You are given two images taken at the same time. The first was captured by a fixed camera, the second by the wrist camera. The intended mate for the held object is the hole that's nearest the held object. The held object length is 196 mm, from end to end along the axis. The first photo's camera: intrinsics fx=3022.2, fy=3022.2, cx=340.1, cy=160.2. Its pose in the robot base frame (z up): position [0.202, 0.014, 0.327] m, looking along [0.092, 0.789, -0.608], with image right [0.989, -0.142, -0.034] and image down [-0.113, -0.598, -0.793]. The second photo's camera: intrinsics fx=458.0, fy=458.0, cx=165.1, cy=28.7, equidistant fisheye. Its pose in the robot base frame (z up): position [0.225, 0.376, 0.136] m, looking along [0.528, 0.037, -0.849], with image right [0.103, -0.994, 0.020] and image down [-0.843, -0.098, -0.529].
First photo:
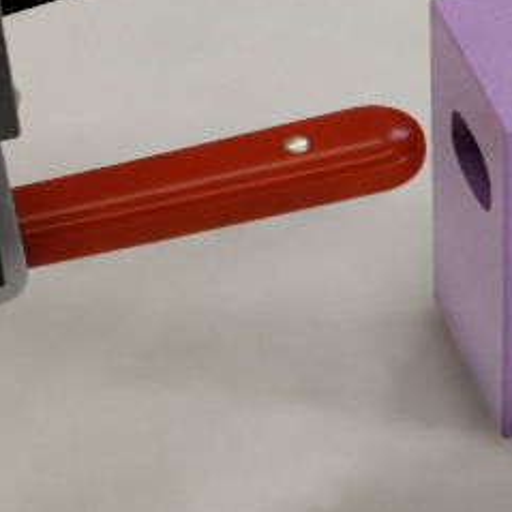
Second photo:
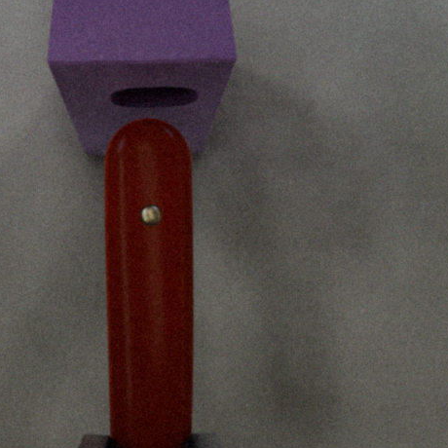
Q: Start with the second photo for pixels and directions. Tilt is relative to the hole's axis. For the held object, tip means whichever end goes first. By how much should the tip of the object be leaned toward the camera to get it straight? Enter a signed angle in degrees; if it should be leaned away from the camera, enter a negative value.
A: -4°
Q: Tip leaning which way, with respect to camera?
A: Toward the camera.
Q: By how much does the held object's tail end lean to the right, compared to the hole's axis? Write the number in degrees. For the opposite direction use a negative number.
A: -1
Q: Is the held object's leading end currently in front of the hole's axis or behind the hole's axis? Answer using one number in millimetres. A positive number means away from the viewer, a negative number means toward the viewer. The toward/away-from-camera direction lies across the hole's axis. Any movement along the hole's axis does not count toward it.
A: -5.3
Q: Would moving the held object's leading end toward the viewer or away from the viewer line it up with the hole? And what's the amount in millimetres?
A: 5.3 mm away
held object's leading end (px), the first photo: [423, 136]
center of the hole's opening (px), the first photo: [471, 160]
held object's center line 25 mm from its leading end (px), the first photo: [267, 176]
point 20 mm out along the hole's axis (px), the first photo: [347, 186]
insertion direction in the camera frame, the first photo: [0.96, -0.20, 0.21]
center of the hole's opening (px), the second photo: [154, 97]
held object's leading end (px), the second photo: [147, 119]
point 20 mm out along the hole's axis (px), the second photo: [157, 186]
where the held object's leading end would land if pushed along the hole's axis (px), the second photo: [146, 88]
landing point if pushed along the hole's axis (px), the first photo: [467, 127]
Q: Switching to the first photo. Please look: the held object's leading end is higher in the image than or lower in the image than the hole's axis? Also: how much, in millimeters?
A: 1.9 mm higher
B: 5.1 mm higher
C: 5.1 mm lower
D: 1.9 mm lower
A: B
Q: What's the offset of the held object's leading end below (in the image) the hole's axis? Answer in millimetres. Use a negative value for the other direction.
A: -5.1
